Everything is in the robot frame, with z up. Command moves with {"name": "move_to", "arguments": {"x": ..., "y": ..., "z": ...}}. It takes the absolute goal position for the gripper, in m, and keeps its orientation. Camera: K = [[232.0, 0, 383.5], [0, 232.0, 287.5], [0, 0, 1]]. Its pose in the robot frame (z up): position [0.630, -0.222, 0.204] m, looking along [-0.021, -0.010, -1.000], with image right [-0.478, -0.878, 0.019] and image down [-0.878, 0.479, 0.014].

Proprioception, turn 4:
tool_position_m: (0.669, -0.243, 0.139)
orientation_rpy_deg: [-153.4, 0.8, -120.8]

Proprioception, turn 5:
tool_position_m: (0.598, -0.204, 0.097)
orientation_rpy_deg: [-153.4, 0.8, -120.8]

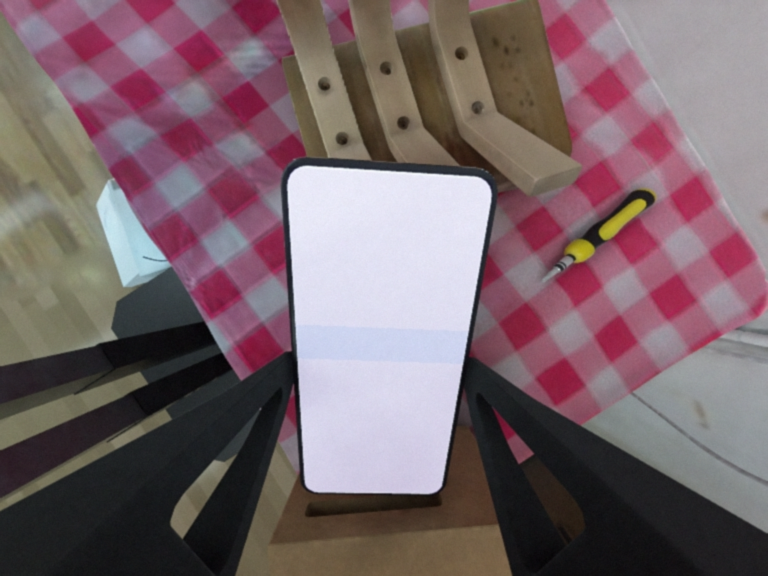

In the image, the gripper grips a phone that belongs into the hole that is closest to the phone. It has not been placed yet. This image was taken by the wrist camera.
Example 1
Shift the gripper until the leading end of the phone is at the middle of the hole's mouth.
{"name": "move_to", "arguments": {"x": 0.584, "y": -0.197, "z": 0.090}}

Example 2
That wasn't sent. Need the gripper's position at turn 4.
(0.669, -0.243, 0.139)

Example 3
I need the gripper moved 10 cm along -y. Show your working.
Now at (0.598, -0.204, 0.097)
Move by (0.000, -0.100, 0.000)
x: 0.598 + 0.000 = 0.598
y: -0.204 - 0.100 = -0.304
z: 0.097 + 0.000 = 0.097
So: {"name": "move_to", "arguments": {"x": 0.598, "y": -0.304, "z": 0.097}}
